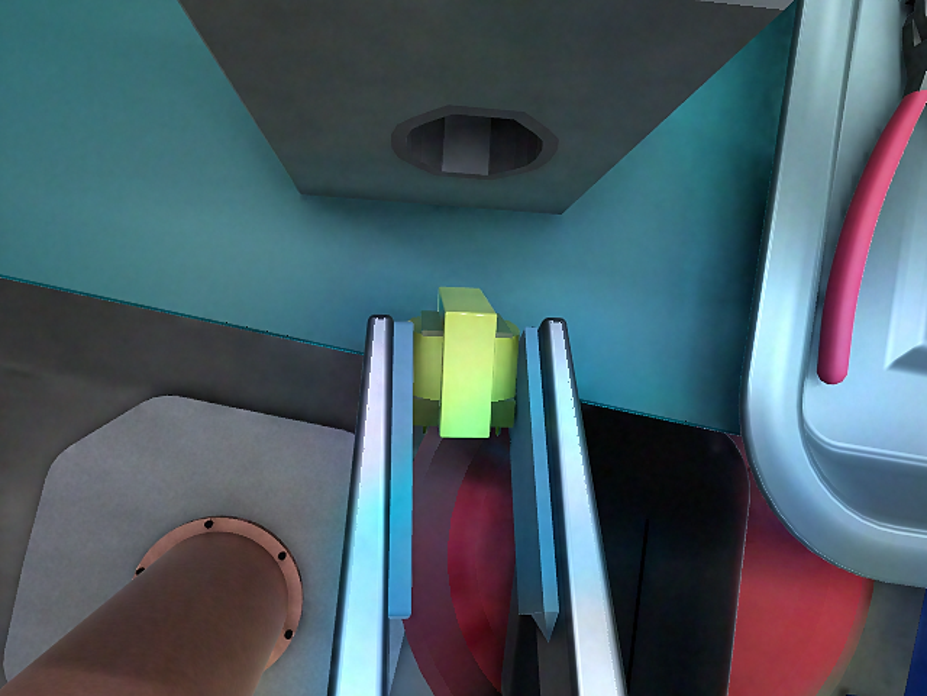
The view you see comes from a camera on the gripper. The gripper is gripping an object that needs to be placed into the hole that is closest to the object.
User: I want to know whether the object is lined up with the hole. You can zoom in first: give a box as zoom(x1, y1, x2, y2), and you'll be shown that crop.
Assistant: zoom(200, 60, 690, 550)
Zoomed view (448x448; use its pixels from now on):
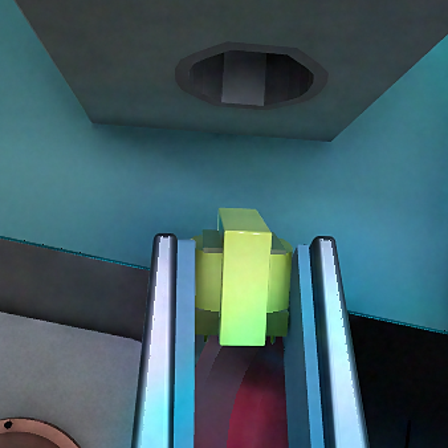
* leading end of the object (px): (242, 218)
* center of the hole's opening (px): (250, 81)
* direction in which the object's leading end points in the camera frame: [0.05, -0.97, -0.24]
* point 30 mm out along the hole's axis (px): (241, 244)
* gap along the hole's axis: 24.9 mm
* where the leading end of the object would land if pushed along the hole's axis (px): (249, 85)
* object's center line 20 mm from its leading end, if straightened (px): (236, 325)

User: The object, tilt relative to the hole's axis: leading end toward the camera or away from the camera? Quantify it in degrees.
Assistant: toward, 15°

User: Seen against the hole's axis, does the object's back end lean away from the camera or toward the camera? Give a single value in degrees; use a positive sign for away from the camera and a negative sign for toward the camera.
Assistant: 15

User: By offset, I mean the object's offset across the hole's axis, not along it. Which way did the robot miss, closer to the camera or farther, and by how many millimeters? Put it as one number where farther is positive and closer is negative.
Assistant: +2.4 mm

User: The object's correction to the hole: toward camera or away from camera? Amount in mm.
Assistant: Toward camera, 2.4 mm.

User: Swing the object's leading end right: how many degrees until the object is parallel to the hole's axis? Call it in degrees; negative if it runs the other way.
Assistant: 0

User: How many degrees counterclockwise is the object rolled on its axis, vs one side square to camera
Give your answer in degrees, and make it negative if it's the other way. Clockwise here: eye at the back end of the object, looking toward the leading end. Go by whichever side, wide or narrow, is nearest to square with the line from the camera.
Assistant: -5
